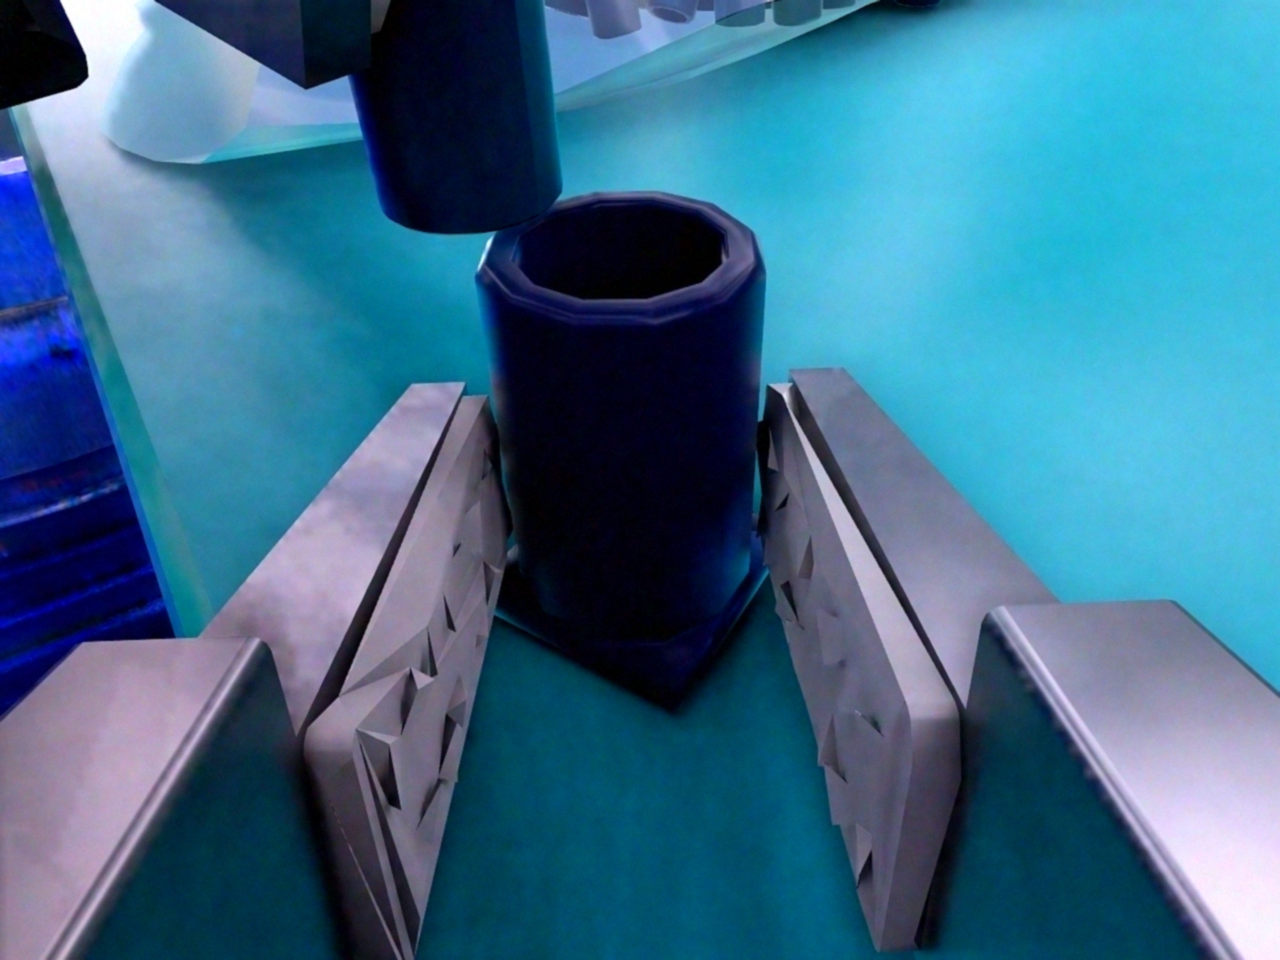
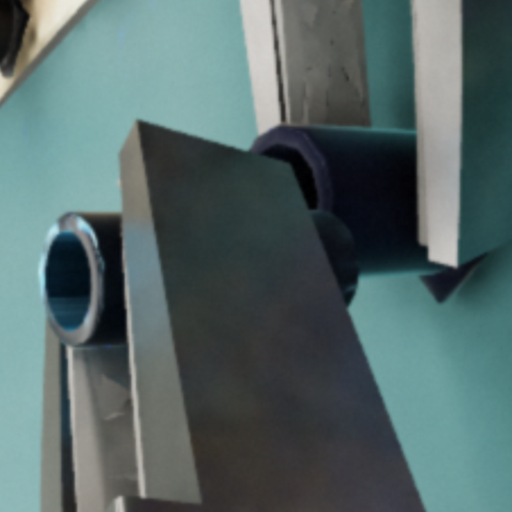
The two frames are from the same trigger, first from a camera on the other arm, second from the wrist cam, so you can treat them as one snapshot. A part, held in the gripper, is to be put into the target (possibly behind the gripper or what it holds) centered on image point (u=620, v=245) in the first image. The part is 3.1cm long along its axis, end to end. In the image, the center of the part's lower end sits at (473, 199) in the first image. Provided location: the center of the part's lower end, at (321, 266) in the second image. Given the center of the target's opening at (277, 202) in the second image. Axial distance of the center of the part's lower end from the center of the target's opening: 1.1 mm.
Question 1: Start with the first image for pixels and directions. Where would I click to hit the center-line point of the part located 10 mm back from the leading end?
(446, 41)
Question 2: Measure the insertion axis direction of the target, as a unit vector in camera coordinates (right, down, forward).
[0.03, 0.74, 0.67]
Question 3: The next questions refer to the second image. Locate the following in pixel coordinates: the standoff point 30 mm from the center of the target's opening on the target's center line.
(46, 194)
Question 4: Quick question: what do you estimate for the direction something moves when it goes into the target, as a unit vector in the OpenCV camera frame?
[0.82, 0.12, 0.55]
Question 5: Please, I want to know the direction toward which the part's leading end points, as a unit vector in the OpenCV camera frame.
[0.82, 0.11, 0.56]
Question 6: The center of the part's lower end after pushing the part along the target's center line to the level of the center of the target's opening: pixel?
(328, 265)
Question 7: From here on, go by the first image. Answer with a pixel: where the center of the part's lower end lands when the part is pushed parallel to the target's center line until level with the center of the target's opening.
(476, 214)
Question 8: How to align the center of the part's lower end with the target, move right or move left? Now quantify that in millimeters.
right, 9.5 mm
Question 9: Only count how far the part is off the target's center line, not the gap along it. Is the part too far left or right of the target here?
left
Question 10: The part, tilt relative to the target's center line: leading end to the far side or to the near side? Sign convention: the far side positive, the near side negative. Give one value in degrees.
-1
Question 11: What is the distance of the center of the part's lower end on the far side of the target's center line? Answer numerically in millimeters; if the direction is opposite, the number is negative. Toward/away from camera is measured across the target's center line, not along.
6.5
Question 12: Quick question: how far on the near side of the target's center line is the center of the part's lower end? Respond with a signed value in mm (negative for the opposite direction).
-6.5
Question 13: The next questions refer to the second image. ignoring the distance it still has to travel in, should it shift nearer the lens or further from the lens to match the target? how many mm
further from the lens, 8.8 mm
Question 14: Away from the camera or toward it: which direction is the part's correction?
Away from the camera.
